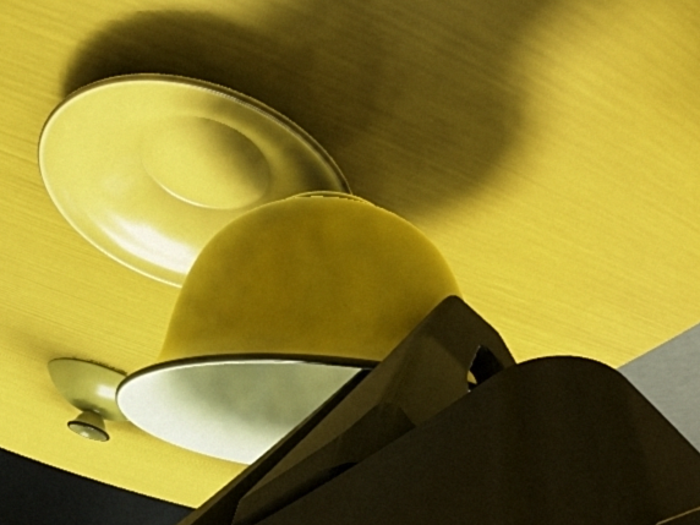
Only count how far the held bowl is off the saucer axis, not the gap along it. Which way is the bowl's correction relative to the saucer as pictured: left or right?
Left

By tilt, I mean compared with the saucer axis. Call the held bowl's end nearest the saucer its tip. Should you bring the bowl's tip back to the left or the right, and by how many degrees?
The right, 6°

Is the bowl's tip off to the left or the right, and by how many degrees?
The left, 6°

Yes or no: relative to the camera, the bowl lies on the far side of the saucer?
No

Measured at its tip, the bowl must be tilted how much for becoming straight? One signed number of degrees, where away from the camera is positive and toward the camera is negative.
+2°
